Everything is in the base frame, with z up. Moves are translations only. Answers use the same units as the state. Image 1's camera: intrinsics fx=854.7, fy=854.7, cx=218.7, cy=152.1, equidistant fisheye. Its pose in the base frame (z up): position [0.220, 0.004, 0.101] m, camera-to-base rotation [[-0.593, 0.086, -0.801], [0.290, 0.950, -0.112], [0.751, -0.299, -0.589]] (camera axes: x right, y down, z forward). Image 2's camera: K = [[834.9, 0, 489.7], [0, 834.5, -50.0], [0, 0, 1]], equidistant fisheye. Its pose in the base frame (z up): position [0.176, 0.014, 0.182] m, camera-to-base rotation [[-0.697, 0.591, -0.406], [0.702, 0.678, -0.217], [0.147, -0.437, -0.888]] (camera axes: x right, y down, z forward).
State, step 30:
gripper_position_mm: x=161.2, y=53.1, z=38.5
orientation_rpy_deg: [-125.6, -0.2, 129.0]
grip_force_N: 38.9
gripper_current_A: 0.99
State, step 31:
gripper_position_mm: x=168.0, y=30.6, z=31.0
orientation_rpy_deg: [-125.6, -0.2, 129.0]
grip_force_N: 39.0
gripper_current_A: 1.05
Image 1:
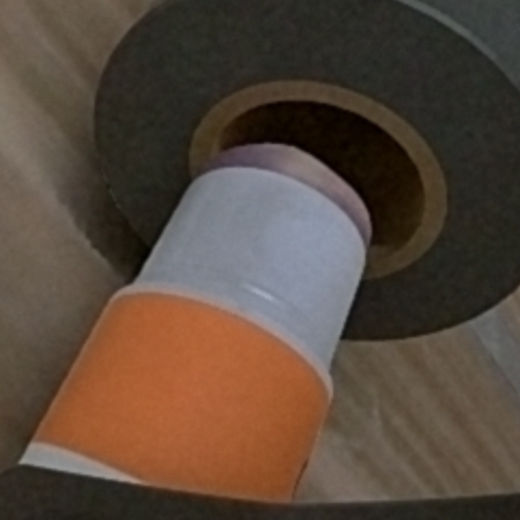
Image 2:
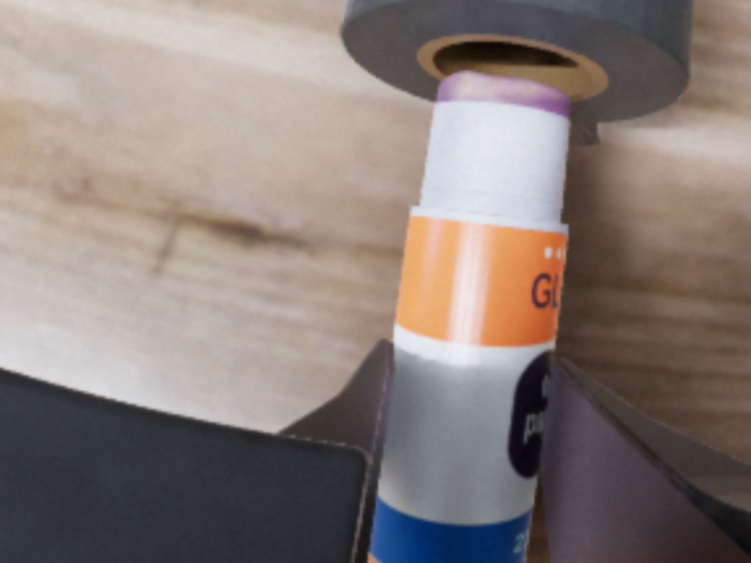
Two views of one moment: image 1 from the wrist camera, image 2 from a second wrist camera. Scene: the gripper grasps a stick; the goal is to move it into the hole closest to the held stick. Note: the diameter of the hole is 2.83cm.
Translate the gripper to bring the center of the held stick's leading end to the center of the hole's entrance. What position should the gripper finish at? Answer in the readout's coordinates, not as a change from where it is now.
x=167.0, y=30.4, z=34.7

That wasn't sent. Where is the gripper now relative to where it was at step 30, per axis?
x=6.8, y=-22.5, z=-7.5
